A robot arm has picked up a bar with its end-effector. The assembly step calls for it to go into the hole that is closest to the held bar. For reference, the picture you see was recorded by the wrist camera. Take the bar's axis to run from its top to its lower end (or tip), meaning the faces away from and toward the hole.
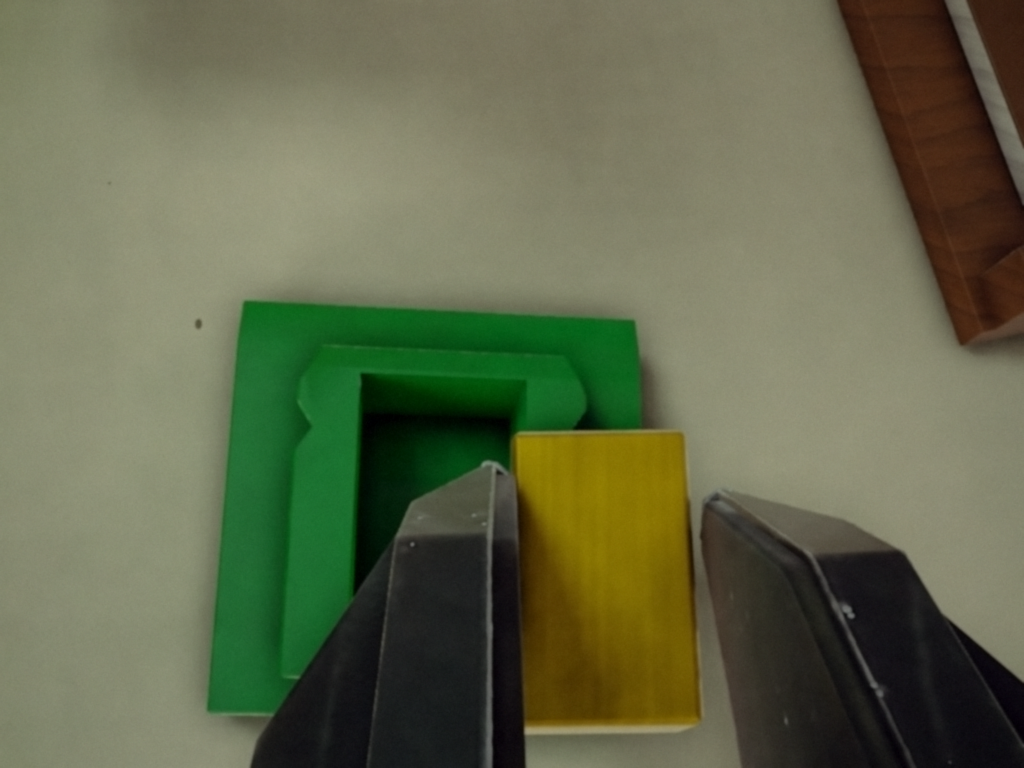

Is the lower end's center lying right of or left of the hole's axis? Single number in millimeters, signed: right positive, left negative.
+15
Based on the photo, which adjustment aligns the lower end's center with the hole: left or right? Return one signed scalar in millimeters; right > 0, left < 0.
-15
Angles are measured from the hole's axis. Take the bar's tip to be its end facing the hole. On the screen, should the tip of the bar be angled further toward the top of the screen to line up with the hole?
Yes
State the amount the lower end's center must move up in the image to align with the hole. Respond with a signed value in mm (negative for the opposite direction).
+9
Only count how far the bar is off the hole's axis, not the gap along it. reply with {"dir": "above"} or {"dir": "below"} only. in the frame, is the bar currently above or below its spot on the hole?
{"dir": "below"}
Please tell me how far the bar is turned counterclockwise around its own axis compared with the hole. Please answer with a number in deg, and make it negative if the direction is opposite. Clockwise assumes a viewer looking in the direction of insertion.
+1.4
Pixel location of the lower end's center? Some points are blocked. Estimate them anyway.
[595, 596]
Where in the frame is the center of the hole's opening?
[440, 506]
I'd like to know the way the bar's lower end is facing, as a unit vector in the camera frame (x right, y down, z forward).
[0.01, 0.32, 0.95]
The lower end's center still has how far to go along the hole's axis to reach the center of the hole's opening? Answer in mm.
Unclear when looking along the axis: roughly 0 to 12 mm. A side view would help.
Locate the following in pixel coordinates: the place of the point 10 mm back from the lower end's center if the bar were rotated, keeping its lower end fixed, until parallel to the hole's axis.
[614, 584]
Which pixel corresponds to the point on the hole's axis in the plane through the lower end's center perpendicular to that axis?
[441, 501]
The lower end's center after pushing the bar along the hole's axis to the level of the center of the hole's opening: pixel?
[591, 598]
